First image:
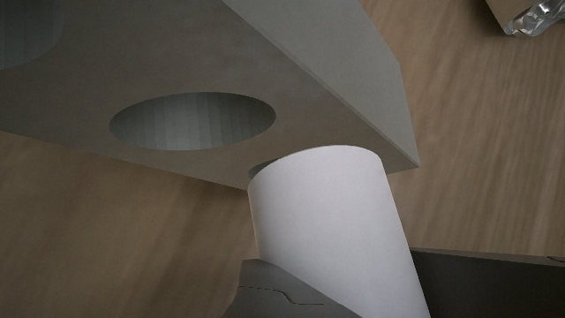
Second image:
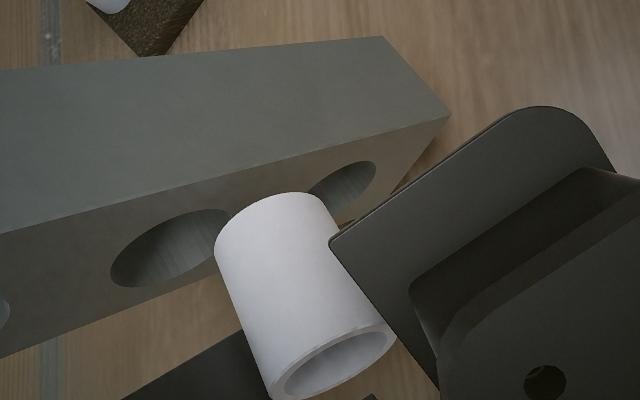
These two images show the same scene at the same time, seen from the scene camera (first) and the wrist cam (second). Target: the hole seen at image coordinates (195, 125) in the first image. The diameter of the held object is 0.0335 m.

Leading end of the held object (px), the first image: [314, 179]
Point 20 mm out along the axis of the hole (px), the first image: [202, 208]
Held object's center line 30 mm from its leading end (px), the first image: [343, 301]
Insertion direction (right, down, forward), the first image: [-0.13, -0.96, 0.26]
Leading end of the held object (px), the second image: [271, 233]
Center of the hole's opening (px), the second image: [176, 249]
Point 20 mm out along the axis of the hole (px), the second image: [205, 306]
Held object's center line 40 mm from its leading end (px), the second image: [335, 362]
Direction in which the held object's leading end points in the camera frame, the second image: [-0.43, -0.71, 0.56]
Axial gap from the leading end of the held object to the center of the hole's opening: 15 mm
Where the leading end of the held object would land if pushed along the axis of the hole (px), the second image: [246, 192]
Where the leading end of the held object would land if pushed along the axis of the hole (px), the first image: [305, 122]
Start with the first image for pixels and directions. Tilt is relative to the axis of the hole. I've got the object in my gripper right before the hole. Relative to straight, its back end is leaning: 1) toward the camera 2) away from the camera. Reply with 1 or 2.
1
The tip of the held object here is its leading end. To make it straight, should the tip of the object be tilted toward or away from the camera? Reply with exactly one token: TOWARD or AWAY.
TOWARD
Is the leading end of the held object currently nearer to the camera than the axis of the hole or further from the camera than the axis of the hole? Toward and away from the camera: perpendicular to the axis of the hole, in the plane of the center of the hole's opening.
Further
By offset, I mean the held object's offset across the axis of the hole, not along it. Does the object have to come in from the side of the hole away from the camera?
Yes
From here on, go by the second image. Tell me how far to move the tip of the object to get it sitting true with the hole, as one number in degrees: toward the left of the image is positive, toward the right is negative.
6°
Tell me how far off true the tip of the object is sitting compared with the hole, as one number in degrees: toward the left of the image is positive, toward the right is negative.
-6°
